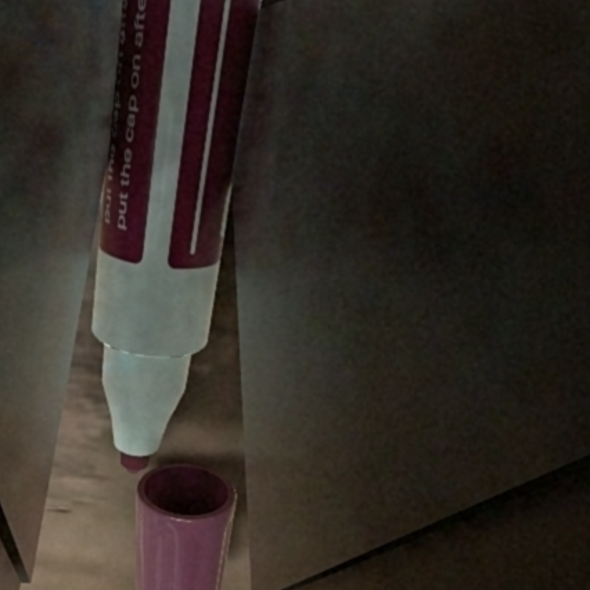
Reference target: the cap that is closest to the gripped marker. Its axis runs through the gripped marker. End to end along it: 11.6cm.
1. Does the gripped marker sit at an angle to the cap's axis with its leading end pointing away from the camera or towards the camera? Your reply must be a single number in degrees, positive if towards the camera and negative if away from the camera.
0

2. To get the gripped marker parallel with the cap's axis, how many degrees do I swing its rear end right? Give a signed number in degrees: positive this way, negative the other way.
-4

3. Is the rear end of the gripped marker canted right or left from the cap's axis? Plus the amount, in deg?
Right, 4°
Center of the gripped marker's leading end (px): [133, 469]
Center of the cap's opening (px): [186, 489]
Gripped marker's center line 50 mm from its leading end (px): [171, 152]
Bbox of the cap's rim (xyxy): [143, 466, 228, 515]
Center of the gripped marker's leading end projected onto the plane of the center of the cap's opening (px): [132, 487]
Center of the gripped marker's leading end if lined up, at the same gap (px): [187, 472]
